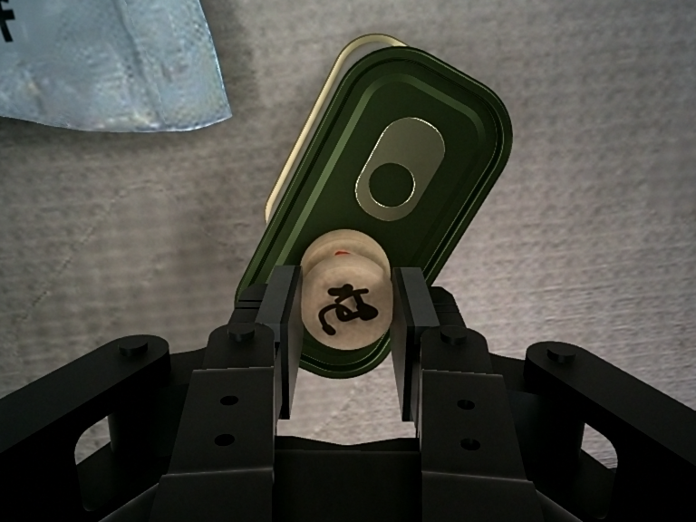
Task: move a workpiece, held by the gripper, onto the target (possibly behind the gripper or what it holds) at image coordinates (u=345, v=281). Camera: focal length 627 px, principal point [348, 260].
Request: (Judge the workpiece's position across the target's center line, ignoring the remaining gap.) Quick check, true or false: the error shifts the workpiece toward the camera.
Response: False

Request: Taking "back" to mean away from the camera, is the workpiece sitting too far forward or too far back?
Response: too far back
